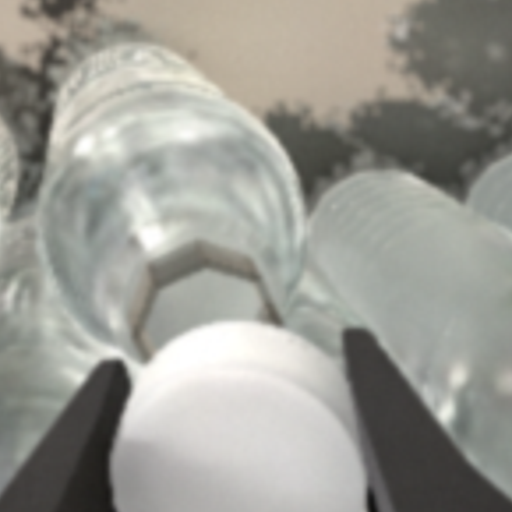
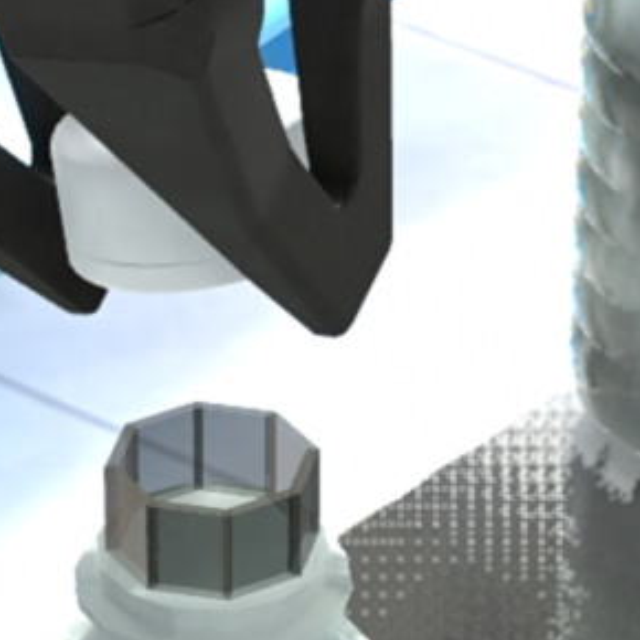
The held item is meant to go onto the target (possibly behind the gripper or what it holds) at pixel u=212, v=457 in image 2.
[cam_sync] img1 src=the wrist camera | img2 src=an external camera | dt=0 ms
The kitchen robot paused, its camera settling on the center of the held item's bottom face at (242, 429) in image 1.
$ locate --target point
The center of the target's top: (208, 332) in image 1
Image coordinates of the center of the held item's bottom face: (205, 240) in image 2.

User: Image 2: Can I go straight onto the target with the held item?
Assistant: No. Swing the held item's rear end 9° right and 9° to the near side, pivoting on its leading end. Shift the held item 1 mm to the far side. Then push it straight on.
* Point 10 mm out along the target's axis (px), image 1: (218, 358)
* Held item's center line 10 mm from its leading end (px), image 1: (237, 469)
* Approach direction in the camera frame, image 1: [-0.09, -0.29, 0.95]
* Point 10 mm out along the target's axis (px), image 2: (212, 377)
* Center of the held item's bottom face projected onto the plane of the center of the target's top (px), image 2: (204, 465)
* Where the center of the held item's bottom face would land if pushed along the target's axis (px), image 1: (210, 342)
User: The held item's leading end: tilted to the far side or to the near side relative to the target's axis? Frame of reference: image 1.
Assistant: Far side
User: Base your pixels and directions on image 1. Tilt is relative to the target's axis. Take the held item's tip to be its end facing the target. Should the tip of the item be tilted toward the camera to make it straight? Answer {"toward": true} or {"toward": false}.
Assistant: {"toward": true}
